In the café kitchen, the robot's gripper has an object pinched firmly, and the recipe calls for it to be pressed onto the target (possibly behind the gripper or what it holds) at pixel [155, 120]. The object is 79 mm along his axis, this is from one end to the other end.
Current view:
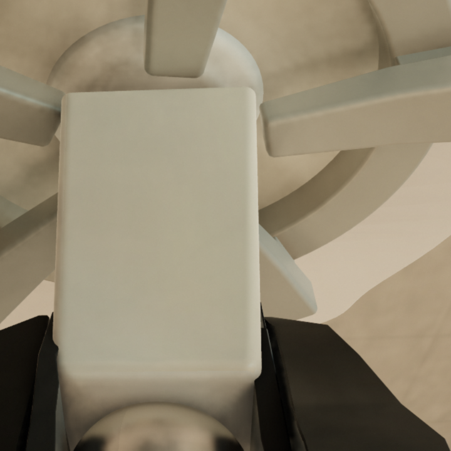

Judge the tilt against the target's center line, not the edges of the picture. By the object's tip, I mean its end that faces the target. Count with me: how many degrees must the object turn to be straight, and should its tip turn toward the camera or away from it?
7 degrees, toward the camera.

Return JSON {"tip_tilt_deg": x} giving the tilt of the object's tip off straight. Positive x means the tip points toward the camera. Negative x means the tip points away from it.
{"tip_tilt_deg": -7}

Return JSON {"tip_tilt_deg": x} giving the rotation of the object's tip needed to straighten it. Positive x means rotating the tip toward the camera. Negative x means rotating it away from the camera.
{"tip_tilt_deg": 7}

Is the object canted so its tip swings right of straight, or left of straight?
Right

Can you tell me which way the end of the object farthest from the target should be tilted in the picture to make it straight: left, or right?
Right

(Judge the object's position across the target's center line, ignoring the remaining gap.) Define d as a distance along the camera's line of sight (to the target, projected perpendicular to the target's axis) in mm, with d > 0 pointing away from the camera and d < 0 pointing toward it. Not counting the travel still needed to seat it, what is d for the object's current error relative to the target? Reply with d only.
-5

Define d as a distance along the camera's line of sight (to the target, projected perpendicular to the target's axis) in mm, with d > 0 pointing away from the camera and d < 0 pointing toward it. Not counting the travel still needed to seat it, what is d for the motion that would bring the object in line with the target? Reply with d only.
5
